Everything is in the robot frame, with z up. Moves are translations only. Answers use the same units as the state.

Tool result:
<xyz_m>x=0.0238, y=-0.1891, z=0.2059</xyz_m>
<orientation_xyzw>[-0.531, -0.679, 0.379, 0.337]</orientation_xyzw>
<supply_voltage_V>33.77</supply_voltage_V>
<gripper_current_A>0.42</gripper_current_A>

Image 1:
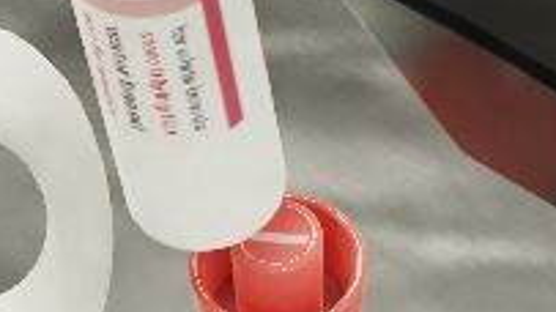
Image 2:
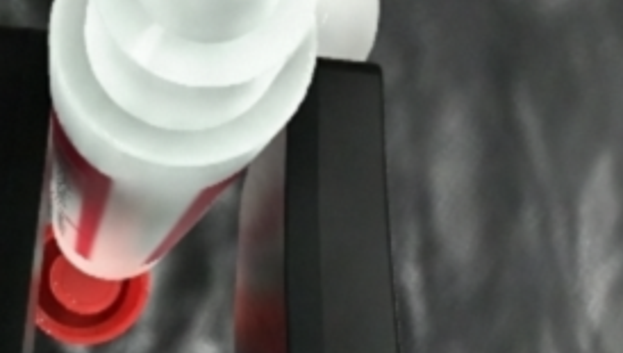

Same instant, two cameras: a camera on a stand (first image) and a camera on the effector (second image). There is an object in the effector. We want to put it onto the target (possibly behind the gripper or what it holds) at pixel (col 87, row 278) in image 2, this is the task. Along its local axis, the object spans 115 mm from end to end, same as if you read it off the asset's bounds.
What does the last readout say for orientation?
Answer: [-0.531, -0.679, 0.379, 0.337]

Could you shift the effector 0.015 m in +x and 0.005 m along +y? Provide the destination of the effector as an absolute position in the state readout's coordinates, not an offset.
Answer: x=0.0388, y=-0.1841, z=0.2059
